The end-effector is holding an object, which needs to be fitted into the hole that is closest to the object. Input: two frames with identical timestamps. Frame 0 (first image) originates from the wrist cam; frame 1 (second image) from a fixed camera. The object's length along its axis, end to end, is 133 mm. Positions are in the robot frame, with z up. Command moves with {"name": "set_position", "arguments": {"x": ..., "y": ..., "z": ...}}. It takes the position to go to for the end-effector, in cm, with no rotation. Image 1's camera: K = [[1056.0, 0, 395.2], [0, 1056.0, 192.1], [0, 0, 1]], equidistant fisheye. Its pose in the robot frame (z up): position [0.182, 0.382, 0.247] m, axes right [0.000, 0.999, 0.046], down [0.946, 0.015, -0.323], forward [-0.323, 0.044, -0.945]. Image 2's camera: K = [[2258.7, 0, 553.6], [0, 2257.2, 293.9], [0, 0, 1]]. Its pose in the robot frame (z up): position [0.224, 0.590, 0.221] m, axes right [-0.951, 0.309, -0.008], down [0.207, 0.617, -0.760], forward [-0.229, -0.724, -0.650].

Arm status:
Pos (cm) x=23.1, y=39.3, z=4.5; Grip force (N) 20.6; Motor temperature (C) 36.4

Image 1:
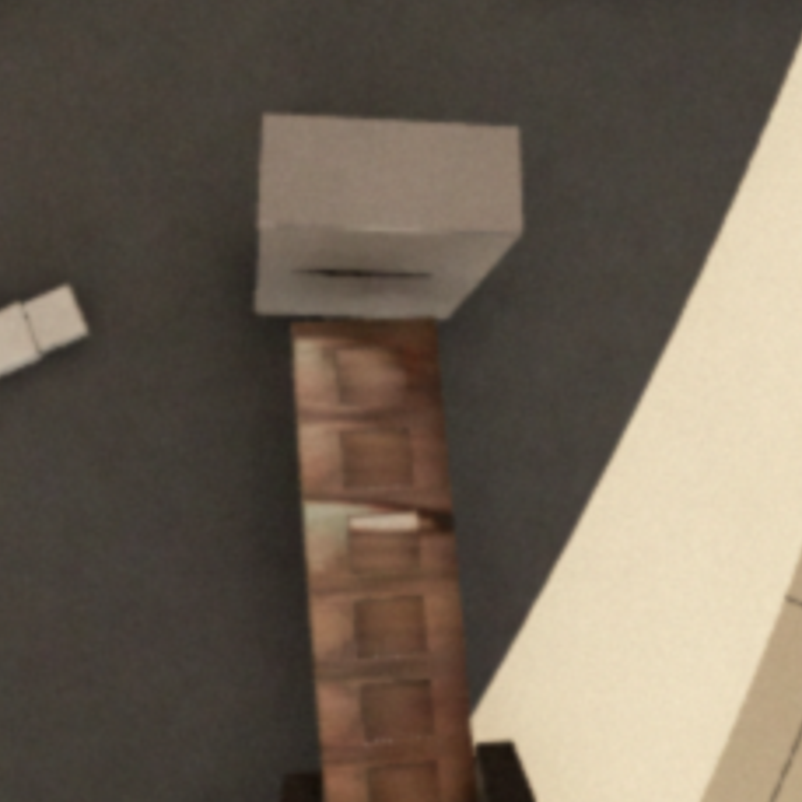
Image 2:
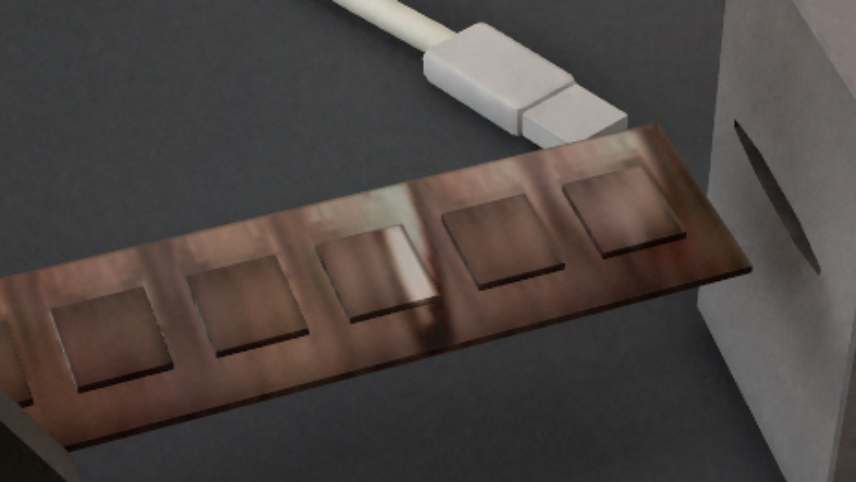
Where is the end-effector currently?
x=23.1, y=39.3, z=4.5
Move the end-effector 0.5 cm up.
{"name": "set_position", "arguments": {"x": 23.1, "y": 39.3, "z": 5.0}}
